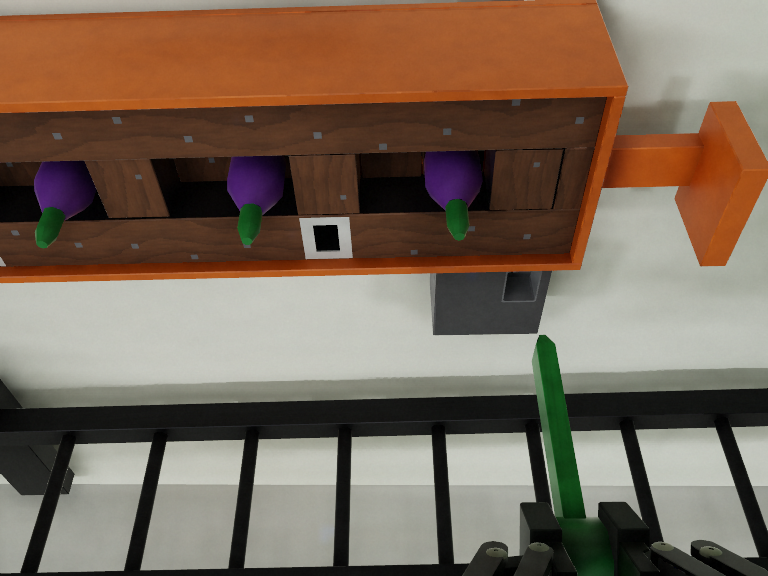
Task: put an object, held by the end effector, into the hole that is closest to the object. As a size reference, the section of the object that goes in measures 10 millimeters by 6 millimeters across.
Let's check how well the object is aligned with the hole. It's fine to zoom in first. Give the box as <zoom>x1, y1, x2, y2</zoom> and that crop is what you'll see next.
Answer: <zoom>420, 240, 640, 460</zoom>
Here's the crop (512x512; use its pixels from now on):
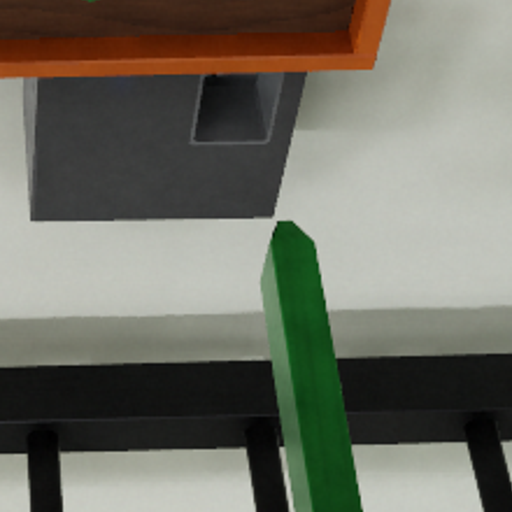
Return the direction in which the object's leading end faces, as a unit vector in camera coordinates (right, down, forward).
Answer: [0.00, -0.77, 0.64]
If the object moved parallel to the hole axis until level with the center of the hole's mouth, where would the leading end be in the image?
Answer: (260, 115)
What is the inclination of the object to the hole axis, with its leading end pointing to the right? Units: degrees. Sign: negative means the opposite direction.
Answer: 1
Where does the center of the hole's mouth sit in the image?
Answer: (236, 108)
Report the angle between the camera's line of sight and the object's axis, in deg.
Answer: 55
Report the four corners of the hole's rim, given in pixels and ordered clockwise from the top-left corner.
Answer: (204, 75), (280, 74), (266, 140), (193, 142)
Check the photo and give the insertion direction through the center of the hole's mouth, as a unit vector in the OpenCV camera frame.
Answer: [-0.01, -0.76, 0.65]
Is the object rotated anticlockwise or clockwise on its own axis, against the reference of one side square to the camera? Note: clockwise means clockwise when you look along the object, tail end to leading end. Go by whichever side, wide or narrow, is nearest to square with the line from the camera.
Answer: Clockwise
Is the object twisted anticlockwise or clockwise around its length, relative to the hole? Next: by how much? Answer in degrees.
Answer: 0 deg
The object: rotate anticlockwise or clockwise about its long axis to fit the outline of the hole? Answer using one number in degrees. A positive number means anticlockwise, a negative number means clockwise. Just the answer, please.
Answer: 0
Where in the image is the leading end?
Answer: (281, 232)
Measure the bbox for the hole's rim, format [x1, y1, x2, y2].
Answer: [193, 74, 280, 142]
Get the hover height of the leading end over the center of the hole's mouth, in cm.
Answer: 2.09
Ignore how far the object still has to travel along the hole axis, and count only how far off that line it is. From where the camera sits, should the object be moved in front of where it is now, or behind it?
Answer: in front
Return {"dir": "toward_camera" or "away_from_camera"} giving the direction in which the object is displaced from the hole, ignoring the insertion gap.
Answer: {"dir": "away_from_camera"}
